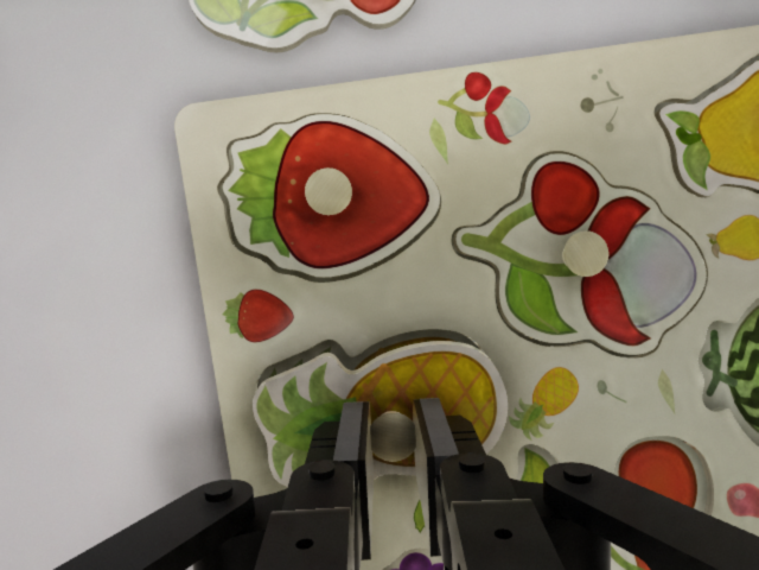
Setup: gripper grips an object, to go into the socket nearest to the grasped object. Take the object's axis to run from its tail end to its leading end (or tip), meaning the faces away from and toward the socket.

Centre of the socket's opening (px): x=379, y=404
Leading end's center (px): x=382, y=411
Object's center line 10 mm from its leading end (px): x=383, y=425
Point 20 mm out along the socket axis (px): x=385, y=417
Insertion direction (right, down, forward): [-0.07, 0.03, 1.00]
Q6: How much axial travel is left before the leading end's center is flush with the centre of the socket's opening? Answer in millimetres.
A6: Can't tell exactly from nearly end-on: about 5 to 23 mm. A side view would settle it.
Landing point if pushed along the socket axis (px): x=380, y=405
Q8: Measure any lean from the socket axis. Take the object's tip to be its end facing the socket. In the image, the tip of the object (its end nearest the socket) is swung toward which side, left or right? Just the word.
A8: right
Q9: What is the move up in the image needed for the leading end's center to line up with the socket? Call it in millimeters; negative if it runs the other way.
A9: +0.2
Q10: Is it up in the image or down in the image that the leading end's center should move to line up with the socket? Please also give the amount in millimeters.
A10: Up, 0.2 mm
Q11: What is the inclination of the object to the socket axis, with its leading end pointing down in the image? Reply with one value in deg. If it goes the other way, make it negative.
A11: -11
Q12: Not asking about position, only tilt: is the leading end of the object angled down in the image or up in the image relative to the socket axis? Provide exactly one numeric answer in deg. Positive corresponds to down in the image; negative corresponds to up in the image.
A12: -11
